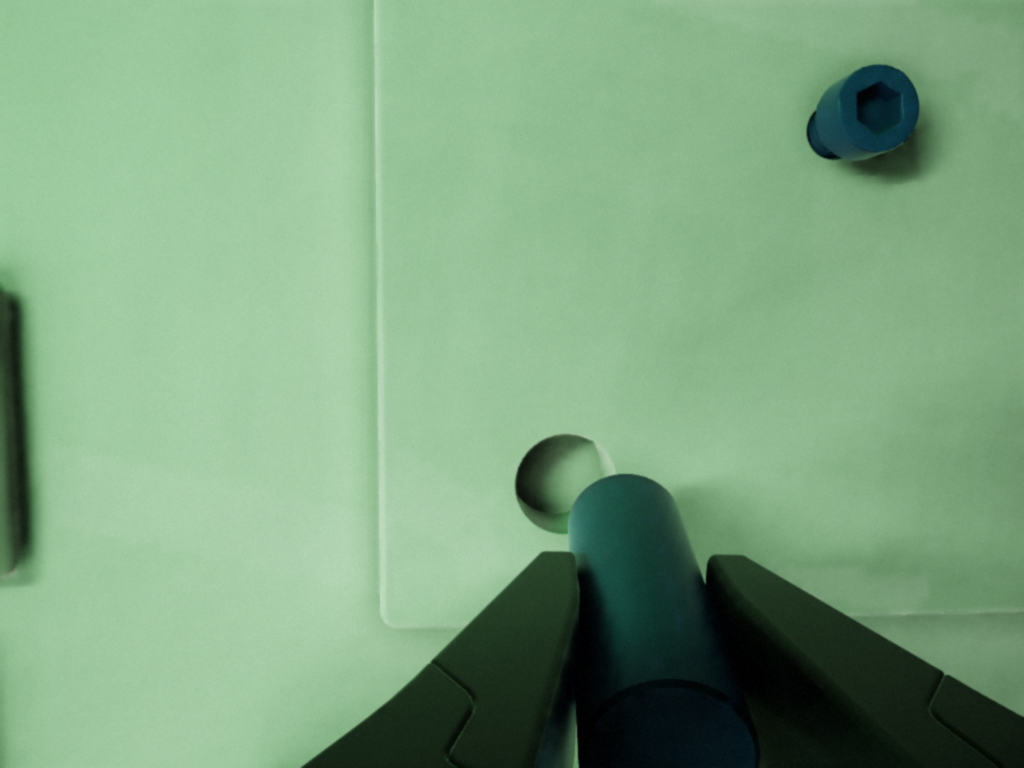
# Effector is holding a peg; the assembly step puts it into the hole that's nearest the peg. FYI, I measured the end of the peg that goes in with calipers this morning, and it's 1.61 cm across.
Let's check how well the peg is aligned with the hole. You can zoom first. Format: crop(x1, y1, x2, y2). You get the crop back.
crop(290, 228, 830, 768)
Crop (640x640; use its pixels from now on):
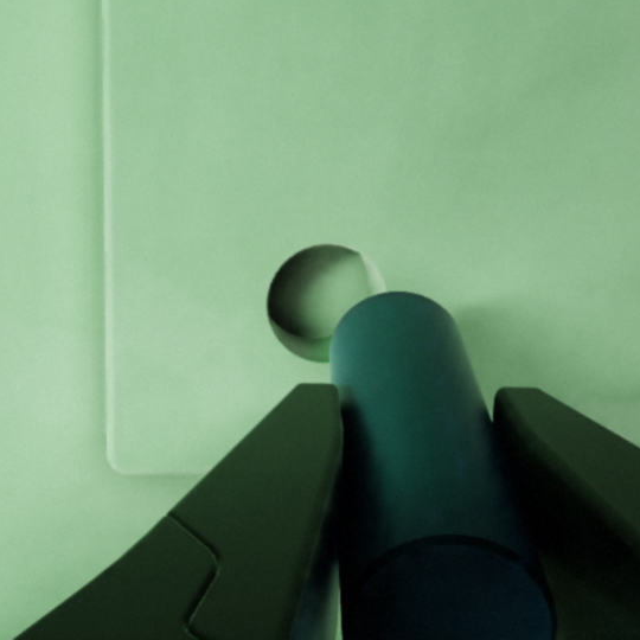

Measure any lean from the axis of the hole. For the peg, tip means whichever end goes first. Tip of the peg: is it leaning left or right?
Right.

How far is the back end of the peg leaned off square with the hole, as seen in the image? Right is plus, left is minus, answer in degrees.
-7°

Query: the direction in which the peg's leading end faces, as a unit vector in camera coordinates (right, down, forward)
[0.04, -0.28, 0.96]

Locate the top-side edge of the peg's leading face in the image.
[398, 289]

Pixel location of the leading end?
[396, 352]

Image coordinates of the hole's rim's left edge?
[267, 304]

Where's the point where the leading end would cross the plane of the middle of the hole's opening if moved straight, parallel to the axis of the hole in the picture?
[362, 311]

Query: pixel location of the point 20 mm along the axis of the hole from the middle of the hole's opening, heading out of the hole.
[351, 338]

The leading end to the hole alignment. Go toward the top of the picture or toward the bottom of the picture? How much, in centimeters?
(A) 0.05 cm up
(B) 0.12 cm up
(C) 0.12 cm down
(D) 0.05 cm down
B

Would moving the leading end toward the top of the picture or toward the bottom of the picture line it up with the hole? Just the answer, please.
Up

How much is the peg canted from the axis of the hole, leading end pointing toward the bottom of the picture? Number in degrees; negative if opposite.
-10

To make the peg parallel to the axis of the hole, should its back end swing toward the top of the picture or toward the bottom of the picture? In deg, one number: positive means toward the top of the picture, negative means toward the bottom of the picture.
10

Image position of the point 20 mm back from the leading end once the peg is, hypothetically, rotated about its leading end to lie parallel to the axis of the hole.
[437, 402]

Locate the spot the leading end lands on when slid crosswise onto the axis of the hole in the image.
[354, 343]

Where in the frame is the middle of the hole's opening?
[327, 303]

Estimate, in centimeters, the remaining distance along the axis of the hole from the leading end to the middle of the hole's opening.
Hard to tell from nearly end-on: about 1.20 to 2.80 cm. A side view would help.

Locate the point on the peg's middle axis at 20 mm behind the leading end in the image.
[412, 436]
